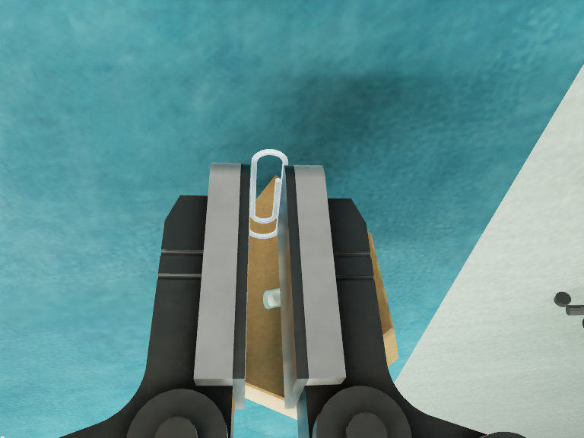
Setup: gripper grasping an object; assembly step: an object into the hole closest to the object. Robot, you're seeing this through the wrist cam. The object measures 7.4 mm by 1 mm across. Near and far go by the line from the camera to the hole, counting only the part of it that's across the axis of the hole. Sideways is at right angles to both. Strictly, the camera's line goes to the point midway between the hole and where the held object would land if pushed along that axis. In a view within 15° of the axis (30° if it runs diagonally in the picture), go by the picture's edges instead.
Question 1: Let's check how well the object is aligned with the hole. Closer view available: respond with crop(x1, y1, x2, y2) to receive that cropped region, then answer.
crop(110, 130, 360, 380)
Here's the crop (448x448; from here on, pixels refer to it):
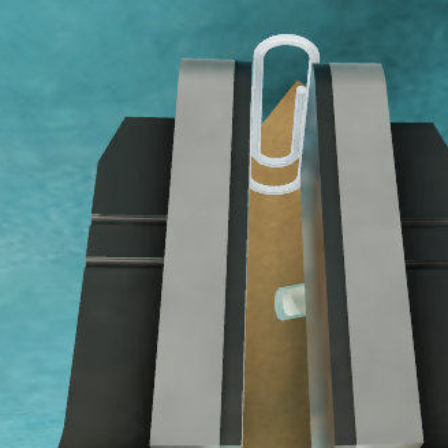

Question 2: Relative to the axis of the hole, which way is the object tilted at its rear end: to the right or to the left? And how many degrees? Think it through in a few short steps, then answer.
Leading end at [273, 192]
20 mm back along its center line: [279, 88]
If it were straight, that would be at [219, 85]
The difference has a component of 51.9 px to the right
At about 9.88 px/mm, that's 51.9 / 9.88 = 5.3 mm
Its rear end leans asin(5.3 / 20) = 15° that way, so its leading end points to the left
Answer: right, 15°

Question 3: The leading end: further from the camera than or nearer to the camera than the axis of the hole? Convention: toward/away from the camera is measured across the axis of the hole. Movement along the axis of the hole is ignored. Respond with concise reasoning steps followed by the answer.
Leading end at [273, 192], hole at [319, 296]
Gap along the axis ≈ 23.5 mm
Pushed straight in, it lands at [318, 283]
Its miss has a component of 11.6 px further from the camera
Scale that way ≈ 6.21 px/mm
Offset = 11.6 / 6.21 = 1.9 mm
Answer: further

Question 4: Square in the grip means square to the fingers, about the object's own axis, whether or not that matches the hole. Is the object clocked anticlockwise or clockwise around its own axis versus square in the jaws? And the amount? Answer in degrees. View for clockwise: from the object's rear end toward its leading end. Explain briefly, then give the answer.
Across its leading end, its midline runs from [248, 192] to [297, 193]
Square in the fingers, that would run from [248, 192] to [297, 192]
So it's rolled about 1° clockwise
Answer: clockwise, 1°

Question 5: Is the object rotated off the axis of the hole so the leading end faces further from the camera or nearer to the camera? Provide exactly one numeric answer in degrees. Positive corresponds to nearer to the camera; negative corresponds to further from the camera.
-9

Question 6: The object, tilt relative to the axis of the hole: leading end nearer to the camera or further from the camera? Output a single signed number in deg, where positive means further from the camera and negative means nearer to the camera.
9

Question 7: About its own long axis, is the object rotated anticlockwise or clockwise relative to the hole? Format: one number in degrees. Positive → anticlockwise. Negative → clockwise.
-5

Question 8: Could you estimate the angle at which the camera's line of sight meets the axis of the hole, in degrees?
30°

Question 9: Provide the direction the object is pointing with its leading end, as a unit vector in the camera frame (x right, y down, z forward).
[-0.08, 0.56, 0.83]

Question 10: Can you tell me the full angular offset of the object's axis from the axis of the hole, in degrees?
18°

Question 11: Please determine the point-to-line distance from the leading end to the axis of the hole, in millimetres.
2.0 mm
